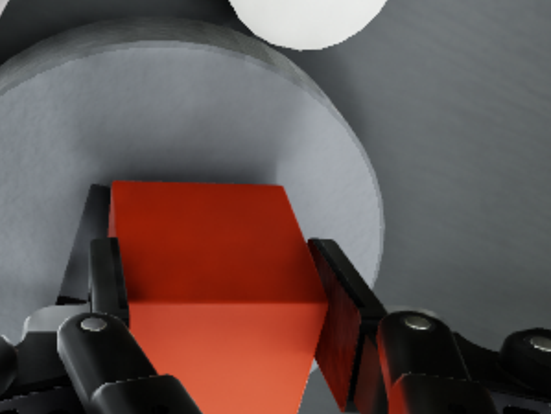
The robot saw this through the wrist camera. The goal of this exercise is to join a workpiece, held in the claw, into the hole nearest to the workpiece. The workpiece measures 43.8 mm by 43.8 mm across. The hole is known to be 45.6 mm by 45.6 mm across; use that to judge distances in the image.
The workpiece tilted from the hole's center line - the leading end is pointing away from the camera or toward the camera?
toward
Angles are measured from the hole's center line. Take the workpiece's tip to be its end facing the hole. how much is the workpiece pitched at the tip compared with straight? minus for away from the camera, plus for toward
+6°
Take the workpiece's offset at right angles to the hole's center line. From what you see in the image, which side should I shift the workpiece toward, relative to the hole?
The left
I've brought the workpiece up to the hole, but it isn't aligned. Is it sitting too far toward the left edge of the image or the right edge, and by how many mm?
The right edge, 11.3 mm
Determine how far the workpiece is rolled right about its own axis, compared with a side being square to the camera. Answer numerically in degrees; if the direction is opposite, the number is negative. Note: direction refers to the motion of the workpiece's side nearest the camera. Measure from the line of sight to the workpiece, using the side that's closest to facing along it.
15
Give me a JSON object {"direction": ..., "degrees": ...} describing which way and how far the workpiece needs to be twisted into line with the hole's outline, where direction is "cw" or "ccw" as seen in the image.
{"direction": "cw", "degrees": 12}
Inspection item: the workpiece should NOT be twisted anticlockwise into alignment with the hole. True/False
True
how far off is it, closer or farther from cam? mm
closer, 7.9 mm
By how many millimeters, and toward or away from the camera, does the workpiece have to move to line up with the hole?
7.9 mm away from the camera.
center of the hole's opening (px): [150, 269]
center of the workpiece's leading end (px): [188, 248]
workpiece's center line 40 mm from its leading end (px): [210, 362]
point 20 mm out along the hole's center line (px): [156, 315]
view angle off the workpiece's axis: 40°
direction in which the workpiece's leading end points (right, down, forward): [-0.06, -0.57, 0.82]
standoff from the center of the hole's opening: 4.6 mm
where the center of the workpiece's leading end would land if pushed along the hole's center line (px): [186, 239]
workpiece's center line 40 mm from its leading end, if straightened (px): [211, 349]
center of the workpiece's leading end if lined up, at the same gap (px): [151, 279]
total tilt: 6°
